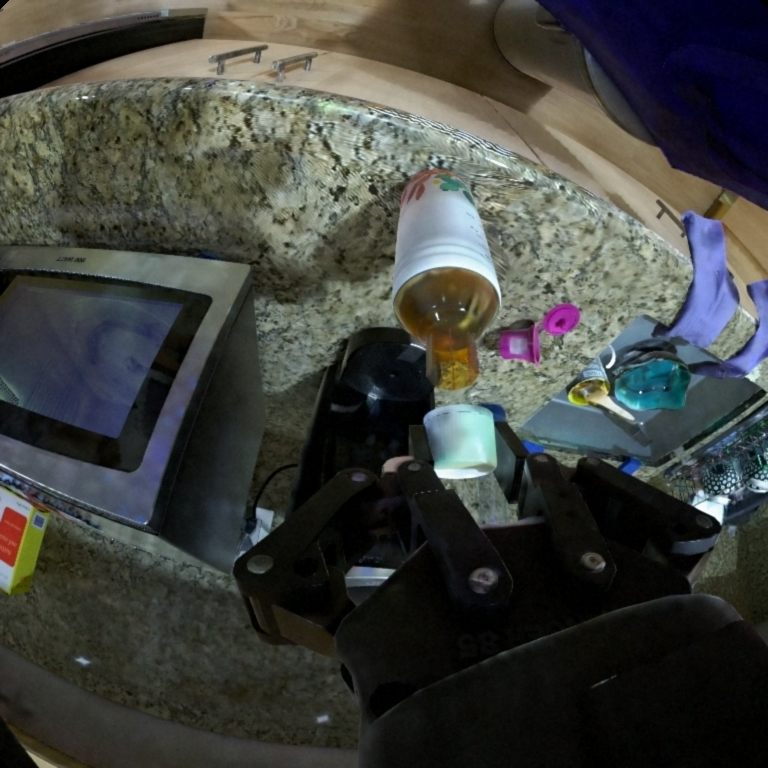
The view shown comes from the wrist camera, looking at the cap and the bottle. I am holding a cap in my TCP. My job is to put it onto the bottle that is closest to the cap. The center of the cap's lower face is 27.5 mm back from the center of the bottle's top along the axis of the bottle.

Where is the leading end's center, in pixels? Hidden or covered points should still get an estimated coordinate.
(458, 418)

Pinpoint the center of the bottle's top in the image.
(452, 375)

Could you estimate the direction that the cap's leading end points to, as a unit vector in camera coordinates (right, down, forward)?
[0.04, -0.88, 0.47]

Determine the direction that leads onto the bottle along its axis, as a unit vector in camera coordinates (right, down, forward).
[0.07, -0.81, 0.59]

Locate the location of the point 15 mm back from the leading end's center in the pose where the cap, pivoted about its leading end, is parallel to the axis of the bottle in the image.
(459, 448)

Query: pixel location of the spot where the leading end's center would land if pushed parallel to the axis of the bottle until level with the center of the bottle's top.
(455, 370)

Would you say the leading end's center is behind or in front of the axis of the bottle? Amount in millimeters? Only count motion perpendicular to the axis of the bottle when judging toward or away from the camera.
3.8 mm in front

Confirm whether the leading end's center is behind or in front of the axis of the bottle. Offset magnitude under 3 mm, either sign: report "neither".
In front

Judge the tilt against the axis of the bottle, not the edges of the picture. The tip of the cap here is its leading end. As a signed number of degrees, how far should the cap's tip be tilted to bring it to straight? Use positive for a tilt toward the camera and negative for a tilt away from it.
-7.8°
